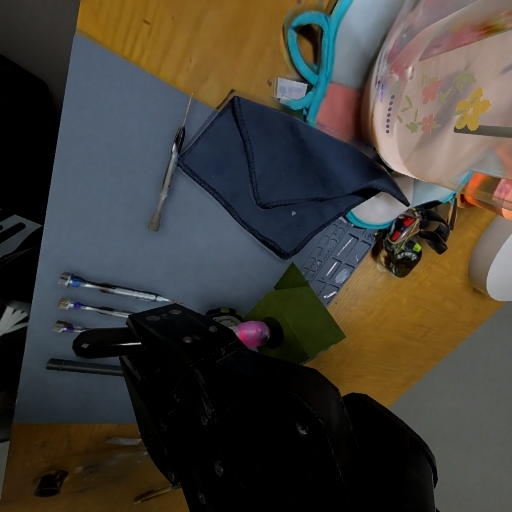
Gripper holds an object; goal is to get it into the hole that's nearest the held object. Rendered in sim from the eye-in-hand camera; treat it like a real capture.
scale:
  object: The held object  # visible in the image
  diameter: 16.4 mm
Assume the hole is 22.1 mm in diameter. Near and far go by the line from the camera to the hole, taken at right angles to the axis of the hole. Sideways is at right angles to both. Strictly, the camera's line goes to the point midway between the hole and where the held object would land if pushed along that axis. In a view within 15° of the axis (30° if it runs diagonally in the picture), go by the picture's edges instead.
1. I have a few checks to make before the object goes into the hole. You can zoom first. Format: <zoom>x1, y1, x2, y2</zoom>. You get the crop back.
<zoom>220, 280, 320, 380</zoom>
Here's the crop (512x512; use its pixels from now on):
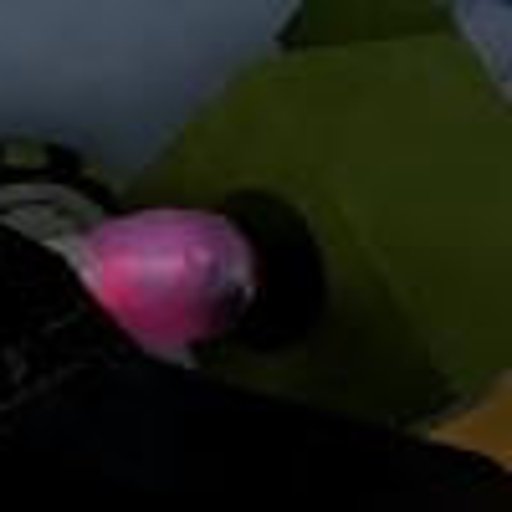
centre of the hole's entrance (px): x=260, y=270
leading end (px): x=240, y=271
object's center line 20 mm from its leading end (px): x=118, y=278
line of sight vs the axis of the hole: 42.5°
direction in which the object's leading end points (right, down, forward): [0.79, 0.15, 0.60]
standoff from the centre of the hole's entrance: 3.2 mm
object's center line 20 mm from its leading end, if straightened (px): x=133, y=305
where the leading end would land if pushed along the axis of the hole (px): x=256, y=266
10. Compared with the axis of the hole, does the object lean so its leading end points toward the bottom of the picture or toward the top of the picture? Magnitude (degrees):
down, 10.4°
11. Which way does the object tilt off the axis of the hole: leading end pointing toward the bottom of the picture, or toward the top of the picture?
down
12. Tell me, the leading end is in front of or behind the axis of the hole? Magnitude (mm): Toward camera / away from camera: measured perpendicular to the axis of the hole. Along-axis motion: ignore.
behind, 0.4 mm
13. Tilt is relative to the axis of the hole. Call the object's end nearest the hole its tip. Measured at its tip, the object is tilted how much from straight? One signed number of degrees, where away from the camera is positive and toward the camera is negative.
-5.2°
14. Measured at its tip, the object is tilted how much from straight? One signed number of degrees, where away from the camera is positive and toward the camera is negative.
-5.2°
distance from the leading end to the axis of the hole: 0.8 mm
